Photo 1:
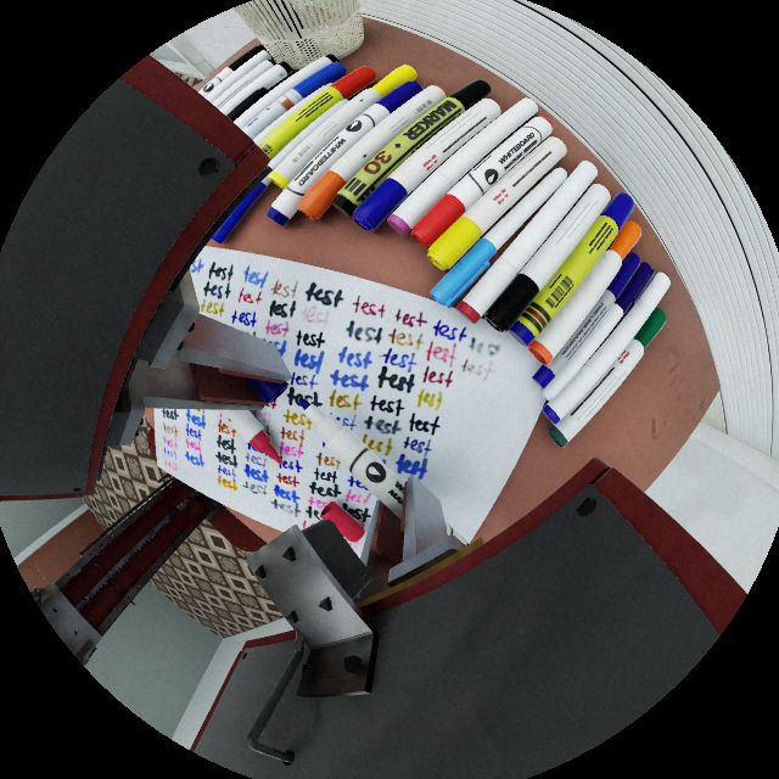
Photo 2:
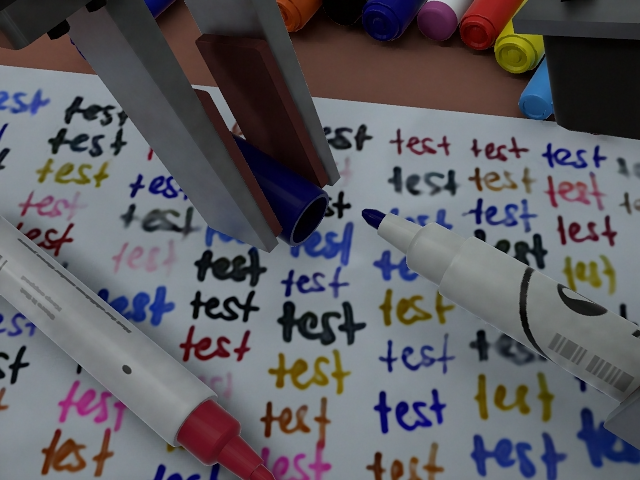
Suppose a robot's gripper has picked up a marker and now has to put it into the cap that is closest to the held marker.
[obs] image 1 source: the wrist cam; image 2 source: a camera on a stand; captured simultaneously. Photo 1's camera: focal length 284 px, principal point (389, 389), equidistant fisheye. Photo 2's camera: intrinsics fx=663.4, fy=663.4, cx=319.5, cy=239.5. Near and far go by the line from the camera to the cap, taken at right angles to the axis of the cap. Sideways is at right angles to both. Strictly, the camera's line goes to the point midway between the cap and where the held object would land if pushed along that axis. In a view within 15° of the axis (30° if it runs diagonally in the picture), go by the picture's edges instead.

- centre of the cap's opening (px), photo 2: (310, 220)

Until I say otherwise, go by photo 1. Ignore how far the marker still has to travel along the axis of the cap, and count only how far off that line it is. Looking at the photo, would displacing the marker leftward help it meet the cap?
Yes

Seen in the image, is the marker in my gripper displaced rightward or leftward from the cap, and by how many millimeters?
Rightward, 6.9 mm
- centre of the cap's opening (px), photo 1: (278, 394)
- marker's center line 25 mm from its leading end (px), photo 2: (448, 260)

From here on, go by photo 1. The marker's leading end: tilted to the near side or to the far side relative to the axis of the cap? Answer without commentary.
far side

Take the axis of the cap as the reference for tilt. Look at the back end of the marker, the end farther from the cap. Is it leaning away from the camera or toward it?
Toward it
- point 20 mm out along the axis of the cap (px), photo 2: (374, 264)
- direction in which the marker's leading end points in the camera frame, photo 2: [-0.80, -0.49, 0.35]
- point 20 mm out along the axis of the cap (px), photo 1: (303, 422)
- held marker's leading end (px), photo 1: (299, 398)
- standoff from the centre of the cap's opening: 9.2 mm
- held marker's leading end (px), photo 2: (361, 210)
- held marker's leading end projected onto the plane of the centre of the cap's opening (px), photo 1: (287, 385)
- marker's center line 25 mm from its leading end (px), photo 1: (332, 433)
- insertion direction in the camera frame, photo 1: [-0.67, -0.73, -0.14]

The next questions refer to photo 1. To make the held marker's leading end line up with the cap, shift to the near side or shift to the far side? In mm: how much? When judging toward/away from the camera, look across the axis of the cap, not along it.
6.2 mm to the far side

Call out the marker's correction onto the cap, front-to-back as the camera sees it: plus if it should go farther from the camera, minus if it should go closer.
+6.2 mm
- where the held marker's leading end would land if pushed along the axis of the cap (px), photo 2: (332, 191)

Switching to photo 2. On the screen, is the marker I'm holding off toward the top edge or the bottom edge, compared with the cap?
top

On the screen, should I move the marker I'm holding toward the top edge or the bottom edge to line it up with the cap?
bottom

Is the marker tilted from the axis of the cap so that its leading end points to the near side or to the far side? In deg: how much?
2.1° to the far side
